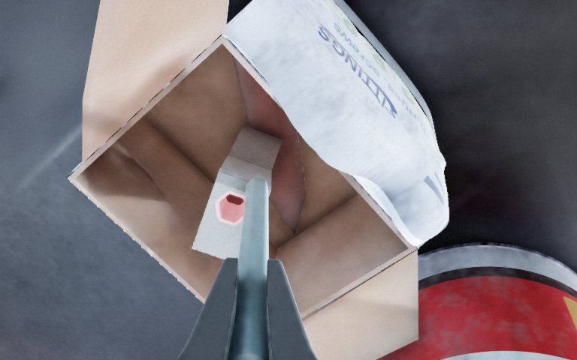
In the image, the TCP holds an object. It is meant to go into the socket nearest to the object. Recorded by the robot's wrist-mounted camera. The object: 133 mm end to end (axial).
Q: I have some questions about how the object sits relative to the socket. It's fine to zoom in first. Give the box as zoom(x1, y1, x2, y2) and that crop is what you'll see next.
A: zoom(160, 120, 300, 260)
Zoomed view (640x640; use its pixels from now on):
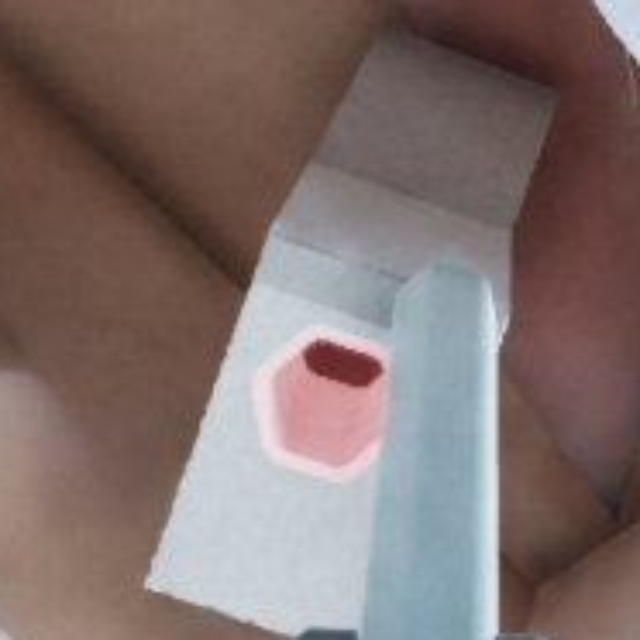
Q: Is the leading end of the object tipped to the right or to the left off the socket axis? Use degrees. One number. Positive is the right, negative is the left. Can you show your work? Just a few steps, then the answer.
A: Leading end at (445, 308)
50 mm back along its center line: (433, 547)
If it were straight, that would be at (426, 444)
The difference has a component of 5.8 px to the right
At about 15.16 px/mm, that's 5.8 / 15.16 = 0.4 mm
Its tail end leans asin(0.4 / 50) = 0° that way
Answer: 0
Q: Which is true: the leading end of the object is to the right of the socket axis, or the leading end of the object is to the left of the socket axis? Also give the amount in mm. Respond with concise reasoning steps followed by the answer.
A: Leading end at (445, 308), socket at (329, 403)
Gap along the axis ≈ 2.0 mm
Pushed straight in, it lands at (446, 304)
Its miss has a component of 118.4 px to the right
Scale that way ≈ 11.79 px/mm
Offset = 118.4 / 11.79 = 10.0 mm
Answer: 10.0 mm right
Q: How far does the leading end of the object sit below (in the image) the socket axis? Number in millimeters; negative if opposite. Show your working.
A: Leading end at (445, 308), socket at (329, 403)
Gap along the axis ≈ 2.0 mm
Pushed straight in, it lands at (446, 304)
Its miss has a component of 99.1 px toward the top of the picture
Scale that way ≈ 11.49 px/mm
Offset = 99.1 / 11.49 = 8.6 mm
Answer: -8.6
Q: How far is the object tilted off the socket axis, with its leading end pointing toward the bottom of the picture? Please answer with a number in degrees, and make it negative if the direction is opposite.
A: -8
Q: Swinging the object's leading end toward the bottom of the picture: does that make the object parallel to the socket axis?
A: yes
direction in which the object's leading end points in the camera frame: [-0.03, -0.31, 0.95]
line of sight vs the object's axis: 19°
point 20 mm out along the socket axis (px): (312, 458)
